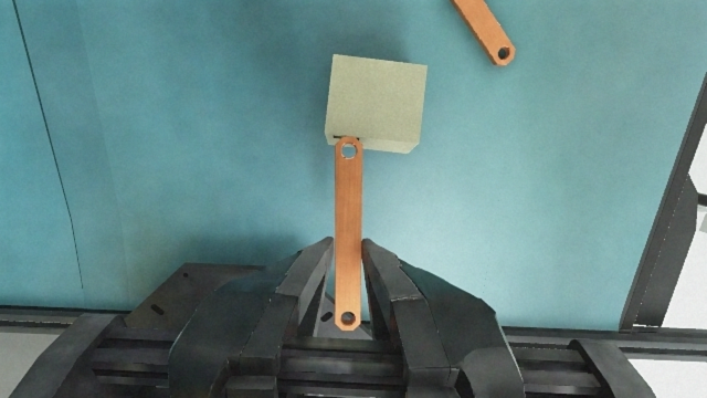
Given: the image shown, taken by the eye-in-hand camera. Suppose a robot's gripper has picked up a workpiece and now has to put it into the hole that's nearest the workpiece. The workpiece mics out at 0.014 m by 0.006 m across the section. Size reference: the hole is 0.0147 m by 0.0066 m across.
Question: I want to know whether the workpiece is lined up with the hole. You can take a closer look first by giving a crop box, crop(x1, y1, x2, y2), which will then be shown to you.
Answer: crop(280, 90, 430, 240)
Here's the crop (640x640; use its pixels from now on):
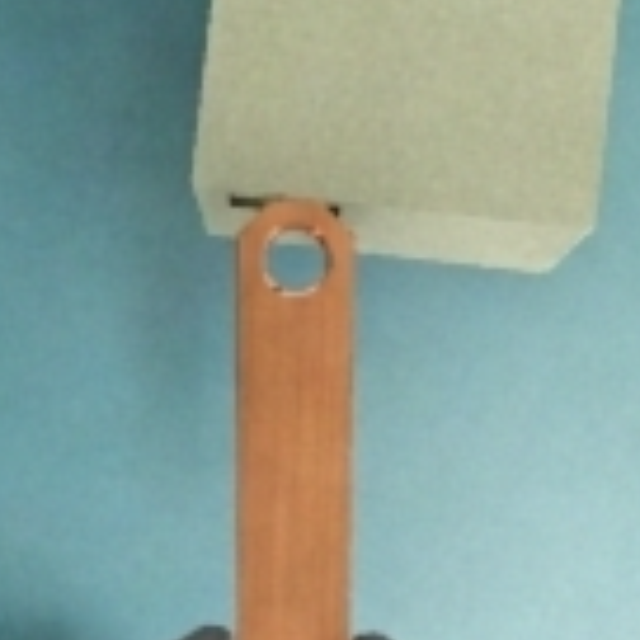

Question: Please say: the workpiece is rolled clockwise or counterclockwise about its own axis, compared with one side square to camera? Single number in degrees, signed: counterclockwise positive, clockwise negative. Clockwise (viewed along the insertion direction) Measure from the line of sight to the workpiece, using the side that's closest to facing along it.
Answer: -1

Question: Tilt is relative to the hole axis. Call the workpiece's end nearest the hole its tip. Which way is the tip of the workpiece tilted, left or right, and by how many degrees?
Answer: Left, 6 degrees

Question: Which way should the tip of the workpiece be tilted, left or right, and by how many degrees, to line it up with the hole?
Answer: Right, 6 degrees

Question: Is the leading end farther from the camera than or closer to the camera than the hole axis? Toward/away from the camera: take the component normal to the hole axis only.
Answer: closer

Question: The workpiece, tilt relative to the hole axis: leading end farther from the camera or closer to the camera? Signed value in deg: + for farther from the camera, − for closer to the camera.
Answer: -8

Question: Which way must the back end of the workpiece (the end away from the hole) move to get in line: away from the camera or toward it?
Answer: Toward it

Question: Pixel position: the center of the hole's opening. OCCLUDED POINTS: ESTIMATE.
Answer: (283, 207)

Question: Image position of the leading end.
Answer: (295, 202)

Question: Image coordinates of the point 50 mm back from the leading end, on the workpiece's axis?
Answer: (293, 608)

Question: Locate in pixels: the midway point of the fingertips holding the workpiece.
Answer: (293, 629)

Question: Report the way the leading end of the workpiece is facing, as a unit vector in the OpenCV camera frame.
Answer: [0.01, -0.99, -0.12]

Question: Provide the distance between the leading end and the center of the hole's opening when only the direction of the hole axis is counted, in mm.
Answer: 2 mm

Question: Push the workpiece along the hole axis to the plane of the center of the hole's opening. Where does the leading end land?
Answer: (298, 182)

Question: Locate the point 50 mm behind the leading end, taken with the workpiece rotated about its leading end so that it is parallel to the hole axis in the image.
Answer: (249, 615)

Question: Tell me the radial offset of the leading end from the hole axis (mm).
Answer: 14 mm
